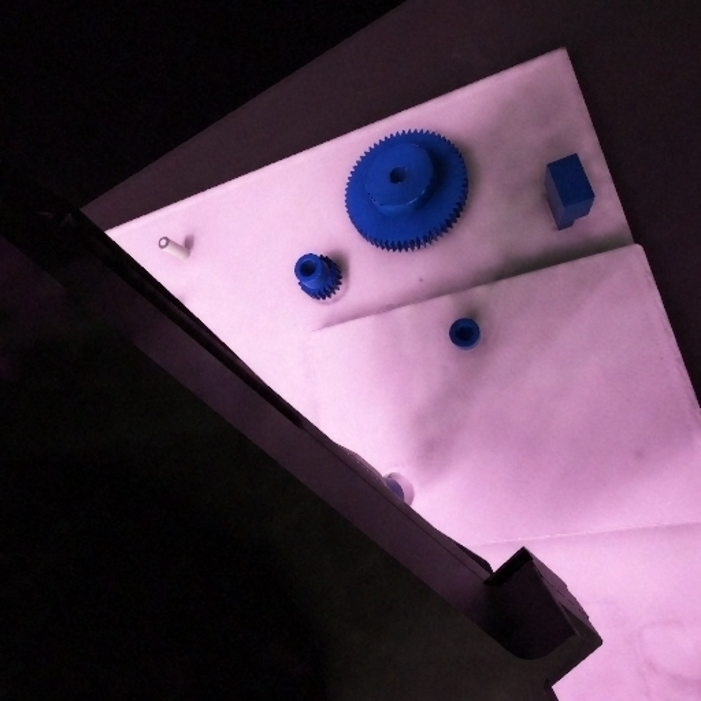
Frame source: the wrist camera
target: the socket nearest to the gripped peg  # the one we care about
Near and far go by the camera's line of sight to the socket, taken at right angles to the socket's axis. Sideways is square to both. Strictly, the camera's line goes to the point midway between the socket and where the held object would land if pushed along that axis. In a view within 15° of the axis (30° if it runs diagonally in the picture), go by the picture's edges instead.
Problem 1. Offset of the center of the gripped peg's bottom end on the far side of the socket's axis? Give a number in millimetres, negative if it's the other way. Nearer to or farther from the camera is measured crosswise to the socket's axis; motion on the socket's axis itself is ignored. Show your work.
Leading end at (385, 498), socket at (395, 492)
Gap along the axis ≈ 27.4 mm
Pushed straight in, it lands at (401, 489)
Its miss has a component of 7.2 px closer to the camera
Scale that way ≈ 2.21 px/mm
Offset = 7.2 / 2.21 = 3.3 mm
=> -3.3

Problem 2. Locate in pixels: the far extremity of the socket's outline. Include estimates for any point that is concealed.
(378, 501)

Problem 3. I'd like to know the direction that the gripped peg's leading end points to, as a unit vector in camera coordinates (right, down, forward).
[0.47, 0.29, 0.83]

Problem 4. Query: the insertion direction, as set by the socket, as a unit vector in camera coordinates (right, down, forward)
[0.33, 0.17, 0.93]

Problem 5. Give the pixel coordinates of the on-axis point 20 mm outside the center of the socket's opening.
(383, 498)

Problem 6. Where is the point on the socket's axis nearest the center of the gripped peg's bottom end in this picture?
(378, 501)

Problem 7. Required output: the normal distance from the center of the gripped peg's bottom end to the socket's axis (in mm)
3.3 mm
